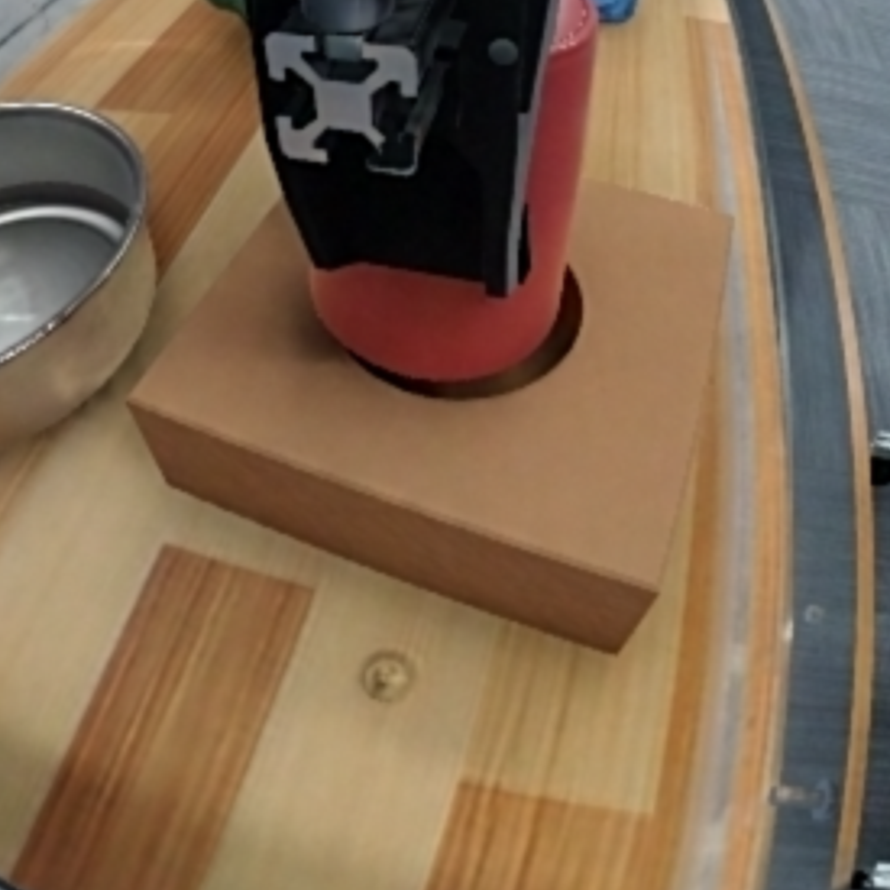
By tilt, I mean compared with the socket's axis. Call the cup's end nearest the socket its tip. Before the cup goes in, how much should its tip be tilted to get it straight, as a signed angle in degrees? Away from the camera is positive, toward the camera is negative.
-2°
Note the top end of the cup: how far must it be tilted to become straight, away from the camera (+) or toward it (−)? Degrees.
2°
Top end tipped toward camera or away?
toward
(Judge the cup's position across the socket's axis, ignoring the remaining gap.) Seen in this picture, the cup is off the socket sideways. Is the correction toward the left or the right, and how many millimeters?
Toward the right, 3.6 mm
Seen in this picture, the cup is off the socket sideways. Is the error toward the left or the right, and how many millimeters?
Toward the left, 3.6 mm
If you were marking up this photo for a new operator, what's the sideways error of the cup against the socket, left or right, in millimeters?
Left, 3.6 mm
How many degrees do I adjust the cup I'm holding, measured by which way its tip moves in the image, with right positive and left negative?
6°
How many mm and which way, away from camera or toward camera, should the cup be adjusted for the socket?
1.4 mm toward the camera.
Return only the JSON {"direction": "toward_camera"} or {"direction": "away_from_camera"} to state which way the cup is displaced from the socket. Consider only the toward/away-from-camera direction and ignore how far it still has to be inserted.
{"direction": "away_from_camera"}
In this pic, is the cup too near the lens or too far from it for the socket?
Too far
